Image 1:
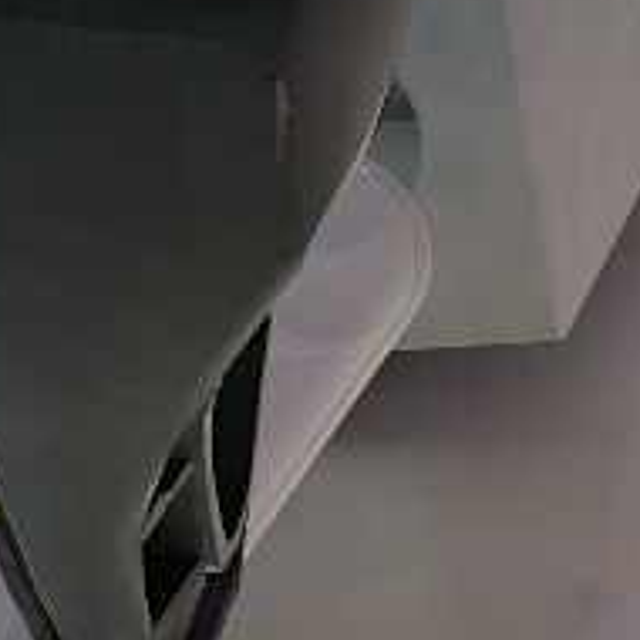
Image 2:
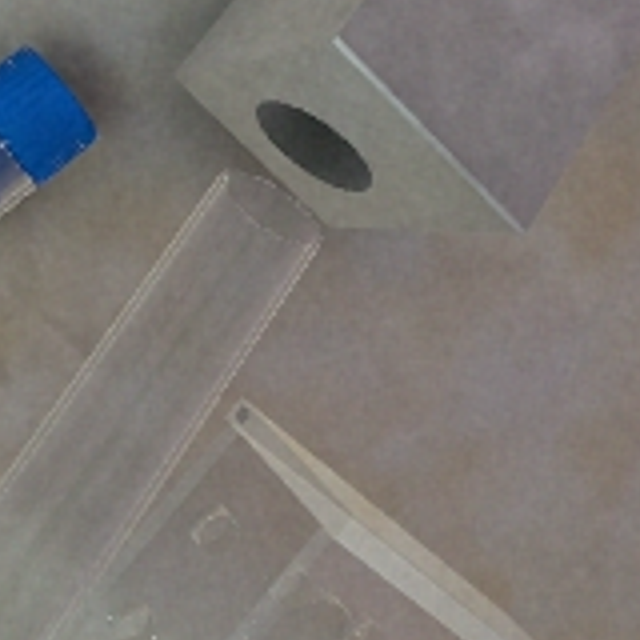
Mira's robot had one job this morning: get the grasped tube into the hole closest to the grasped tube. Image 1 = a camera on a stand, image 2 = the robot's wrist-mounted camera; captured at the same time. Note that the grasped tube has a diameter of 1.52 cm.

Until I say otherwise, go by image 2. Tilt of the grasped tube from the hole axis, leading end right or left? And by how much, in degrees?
left, 1°
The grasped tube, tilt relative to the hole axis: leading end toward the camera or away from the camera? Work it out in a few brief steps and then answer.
If it were straight, the grasped tube would be seen about 72° from end-on
It's seen about 69° from end-on
Its rear end leans 72 - 69 = 3° toward the camera, so its leading end points away from the camera
Final answer: away
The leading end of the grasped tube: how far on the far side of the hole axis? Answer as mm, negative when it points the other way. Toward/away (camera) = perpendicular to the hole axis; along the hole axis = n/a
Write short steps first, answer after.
Image 2: leading end at (269, 209), hole at (312, 147)
Image 1: leading end at (322, 250), hole at (302, 140)
Let g be the gap along the axis, d the offset away from image 2's camera, and s the offset to the right in image 2
s ≈ 0.2 mm
In image 2 it looks 9.5 mm out along the axis: 0.93 g + 0.37 d = 9.5
In image 1 it looks 5.3 mm across the axis (right is positive): 0.9 d + 0.44 s = 5.3
Solving: g = 7.9 mm, d = 5.8 mm
Final answer: 5.8
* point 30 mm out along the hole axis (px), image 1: (193, 308)
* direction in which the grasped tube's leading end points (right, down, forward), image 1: [0.19, -0.36, 0.91]
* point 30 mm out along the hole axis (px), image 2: (169, 344)
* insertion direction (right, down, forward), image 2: [0.59, -0.73, 0.34]
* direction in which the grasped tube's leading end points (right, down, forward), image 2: [0.57, -0.73, 0.39]
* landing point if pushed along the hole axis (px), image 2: (304, 161)
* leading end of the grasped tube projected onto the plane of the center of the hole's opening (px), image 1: (349, 207)
